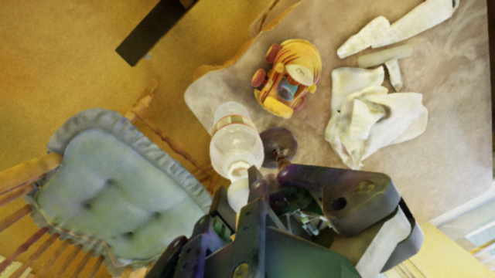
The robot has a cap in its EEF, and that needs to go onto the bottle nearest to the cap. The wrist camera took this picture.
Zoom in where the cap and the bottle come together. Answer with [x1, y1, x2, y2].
[190, 140, 290, 240]
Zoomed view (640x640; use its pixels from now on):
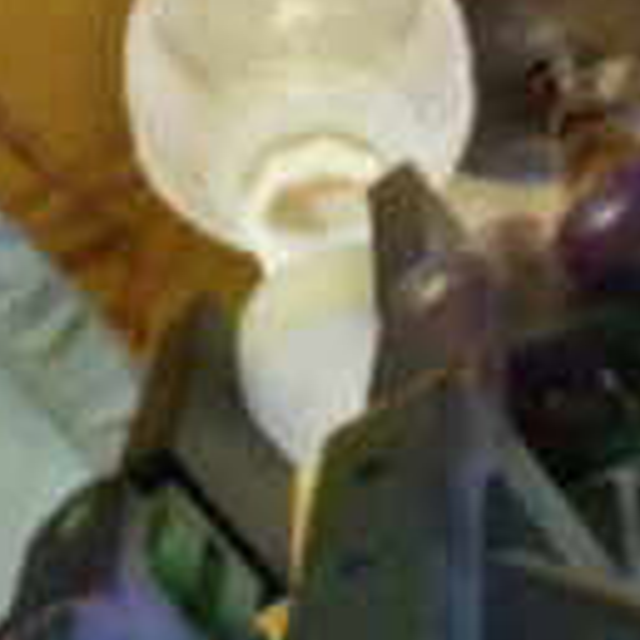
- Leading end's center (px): (348, 334)
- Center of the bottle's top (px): (323, 228)
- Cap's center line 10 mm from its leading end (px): (358, 387)
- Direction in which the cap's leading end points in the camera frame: [-0.13, -0.39, 0.91]
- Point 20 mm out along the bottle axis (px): (336, 311)
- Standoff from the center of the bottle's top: 29.6 mm
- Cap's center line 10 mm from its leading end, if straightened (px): (357, 388)
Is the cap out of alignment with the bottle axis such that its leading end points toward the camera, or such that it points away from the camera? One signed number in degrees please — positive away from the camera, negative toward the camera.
0
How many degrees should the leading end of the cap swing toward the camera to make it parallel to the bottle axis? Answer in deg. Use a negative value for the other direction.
0
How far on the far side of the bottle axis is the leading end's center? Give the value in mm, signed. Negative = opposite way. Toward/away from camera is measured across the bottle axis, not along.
-3.6
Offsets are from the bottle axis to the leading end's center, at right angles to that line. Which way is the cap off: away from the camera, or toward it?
toward
